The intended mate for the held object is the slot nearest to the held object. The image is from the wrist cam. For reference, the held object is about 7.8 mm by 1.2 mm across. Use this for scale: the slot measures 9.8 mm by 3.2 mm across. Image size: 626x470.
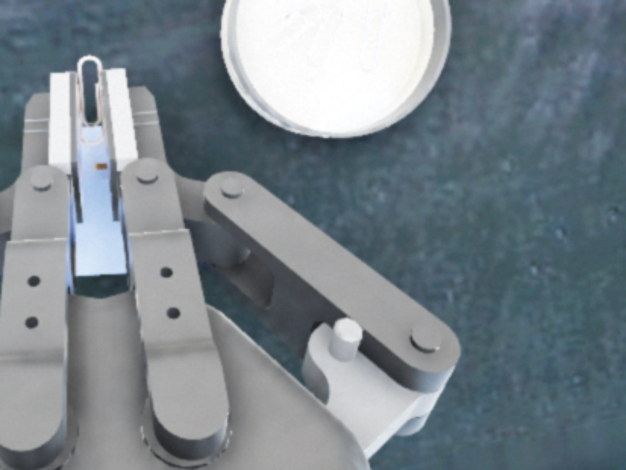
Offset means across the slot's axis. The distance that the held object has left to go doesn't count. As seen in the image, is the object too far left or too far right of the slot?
Too far left
